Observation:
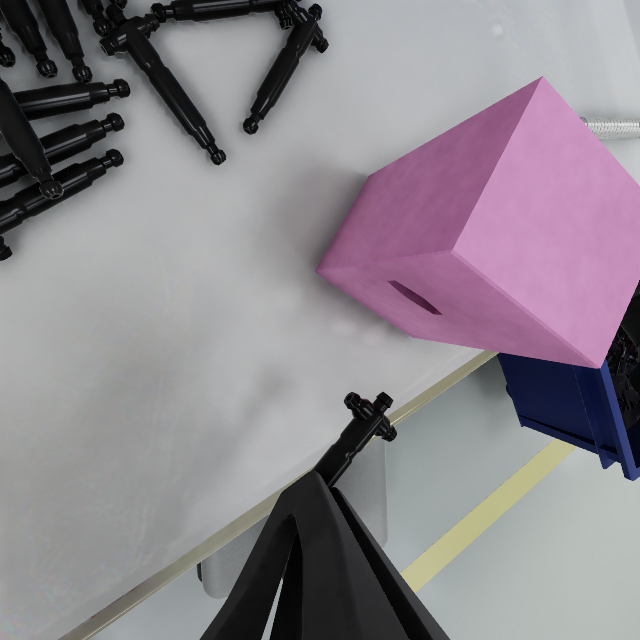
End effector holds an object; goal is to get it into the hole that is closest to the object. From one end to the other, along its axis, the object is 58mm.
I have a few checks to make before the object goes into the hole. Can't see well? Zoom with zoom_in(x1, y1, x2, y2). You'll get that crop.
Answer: zoom_in(260, 200, 570, 510)
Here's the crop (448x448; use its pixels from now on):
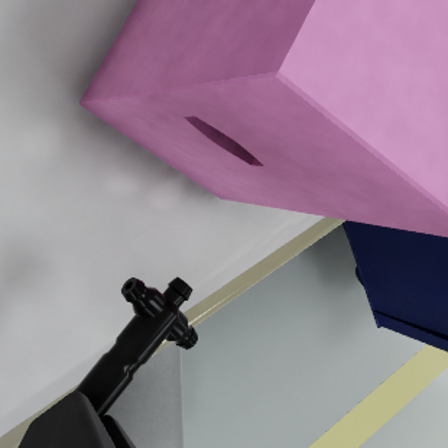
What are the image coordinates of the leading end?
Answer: [184, 283]
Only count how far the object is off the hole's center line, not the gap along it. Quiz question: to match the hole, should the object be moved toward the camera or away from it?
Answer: Toward it
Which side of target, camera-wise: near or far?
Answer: Far.
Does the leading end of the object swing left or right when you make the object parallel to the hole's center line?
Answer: Left
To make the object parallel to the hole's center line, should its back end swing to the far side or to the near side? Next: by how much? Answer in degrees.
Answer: 3° to the far side
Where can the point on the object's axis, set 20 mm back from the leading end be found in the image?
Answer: [128, 354]
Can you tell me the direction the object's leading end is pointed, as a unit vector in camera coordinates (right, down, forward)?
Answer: [0.65, -0.75, 0.14]
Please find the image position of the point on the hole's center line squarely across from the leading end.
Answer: [158, 268]
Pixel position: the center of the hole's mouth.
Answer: [224, 141]
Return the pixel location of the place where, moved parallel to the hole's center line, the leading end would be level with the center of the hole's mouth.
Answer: [249, 157]
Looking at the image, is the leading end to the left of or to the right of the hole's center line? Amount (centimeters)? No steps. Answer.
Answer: 0.7 cm right
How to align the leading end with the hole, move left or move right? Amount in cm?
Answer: 0.7 cm left
